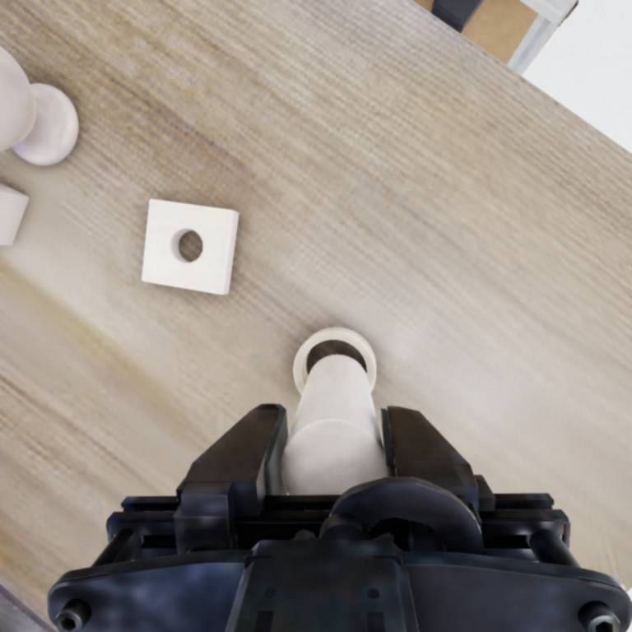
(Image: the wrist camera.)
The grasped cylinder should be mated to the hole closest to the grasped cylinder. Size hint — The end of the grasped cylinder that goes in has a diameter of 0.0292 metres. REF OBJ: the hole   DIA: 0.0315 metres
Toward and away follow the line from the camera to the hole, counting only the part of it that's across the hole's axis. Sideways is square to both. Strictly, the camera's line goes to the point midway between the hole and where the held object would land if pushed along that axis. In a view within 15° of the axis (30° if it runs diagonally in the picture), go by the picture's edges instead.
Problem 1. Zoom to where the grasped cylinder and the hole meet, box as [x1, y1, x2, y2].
[220, 290, 410, 480]
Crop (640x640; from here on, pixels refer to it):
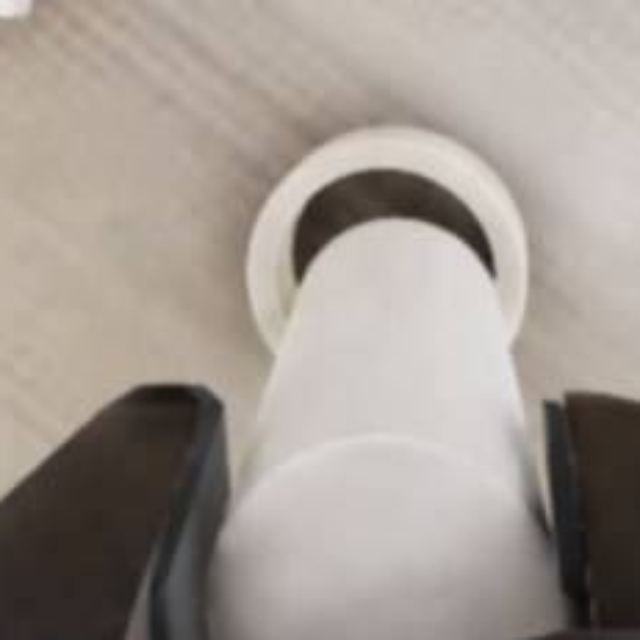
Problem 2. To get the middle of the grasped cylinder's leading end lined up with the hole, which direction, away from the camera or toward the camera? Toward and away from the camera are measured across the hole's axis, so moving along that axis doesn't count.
toward
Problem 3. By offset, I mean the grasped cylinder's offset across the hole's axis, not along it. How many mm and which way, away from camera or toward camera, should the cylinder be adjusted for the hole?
4 mm toward the camera.
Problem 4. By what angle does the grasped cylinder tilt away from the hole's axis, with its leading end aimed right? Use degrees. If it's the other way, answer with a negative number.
-4
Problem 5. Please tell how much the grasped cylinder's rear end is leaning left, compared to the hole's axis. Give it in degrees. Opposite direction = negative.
-4
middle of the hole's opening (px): (384, 279)
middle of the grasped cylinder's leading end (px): (397, 318)
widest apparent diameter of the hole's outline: 227 px
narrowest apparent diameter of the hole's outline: 218 px
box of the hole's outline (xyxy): [273, 168, 497, 388]
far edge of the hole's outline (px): (345, 381)
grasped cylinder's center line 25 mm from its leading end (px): (393, 371)
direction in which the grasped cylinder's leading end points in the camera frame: [0.07, -0.11, 0.99]
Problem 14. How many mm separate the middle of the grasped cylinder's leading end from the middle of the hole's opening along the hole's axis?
Hard to tell from nearly end-on: about 0 to 10 mm. A side view would settle it.
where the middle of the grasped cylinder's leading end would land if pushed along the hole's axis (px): (399, 312)
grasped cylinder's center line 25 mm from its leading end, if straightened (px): (379, 370)
